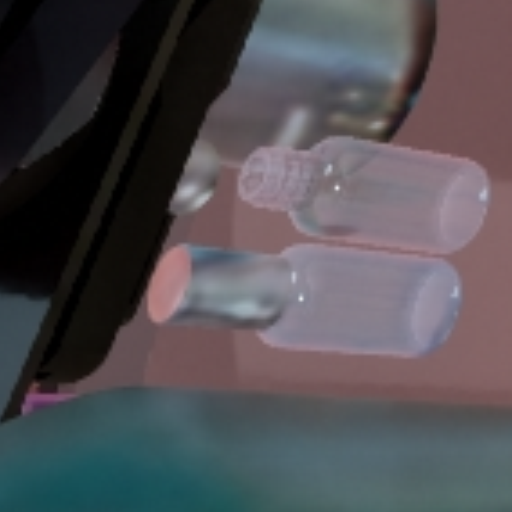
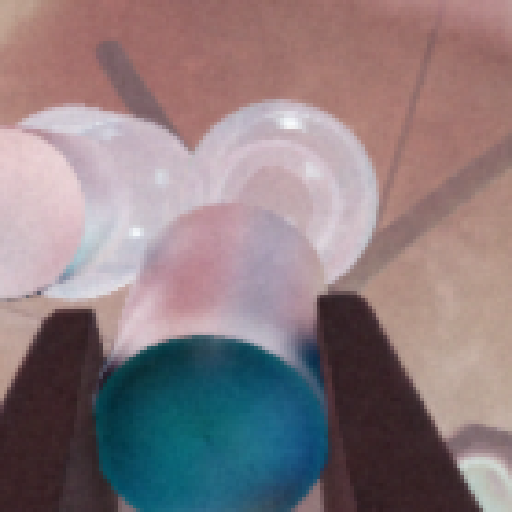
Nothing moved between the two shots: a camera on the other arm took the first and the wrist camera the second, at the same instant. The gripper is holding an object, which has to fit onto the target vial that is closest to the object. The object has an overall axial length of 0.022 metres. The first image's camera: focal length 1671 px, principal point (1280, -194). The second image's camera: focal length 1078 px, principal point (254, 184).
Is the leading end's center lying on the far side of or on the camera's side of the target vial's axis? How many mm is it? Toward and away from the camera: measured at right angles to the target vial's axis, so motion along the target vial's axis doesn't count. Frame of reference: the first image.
Camera's side, 6 mm
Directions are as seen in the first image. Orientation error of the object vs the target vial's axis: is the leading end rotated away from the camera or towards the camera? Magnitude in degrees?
Away, 20°
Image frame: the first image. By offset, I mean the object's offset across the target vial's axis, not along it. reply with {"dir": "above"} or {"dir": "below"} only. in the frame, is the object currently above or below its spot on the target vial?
{"dir": "below"}
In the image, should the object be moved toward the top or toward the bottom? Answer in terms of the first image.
Top
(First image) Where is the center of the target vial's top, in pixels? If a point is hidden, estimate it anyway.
(254, 174)
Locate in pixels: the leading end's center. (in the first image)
(185, 177)
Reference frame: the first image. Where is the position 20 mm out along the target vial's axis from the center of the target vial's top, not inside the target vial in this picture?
(161, 159)
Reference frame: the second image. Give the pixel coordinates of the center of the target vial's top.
(272, 207)
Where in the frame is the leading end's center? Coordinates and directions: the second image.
(231, 290)
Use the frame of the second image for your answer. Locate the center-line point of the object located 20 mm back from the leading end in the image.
(210, 424)
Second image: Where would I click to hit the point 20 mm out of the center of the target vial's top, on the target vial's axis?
(261, 219)
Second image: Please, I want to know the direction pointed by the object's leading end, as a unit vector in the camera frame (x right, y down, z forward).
[0.05, -0.37, 0.93]
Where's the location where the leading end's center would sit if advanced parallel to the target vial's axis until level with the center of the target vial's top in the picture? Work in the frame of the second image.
(245, 269)
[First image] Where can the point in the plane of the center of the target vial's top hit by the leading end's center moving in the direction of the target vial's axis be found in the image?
(264, 189)
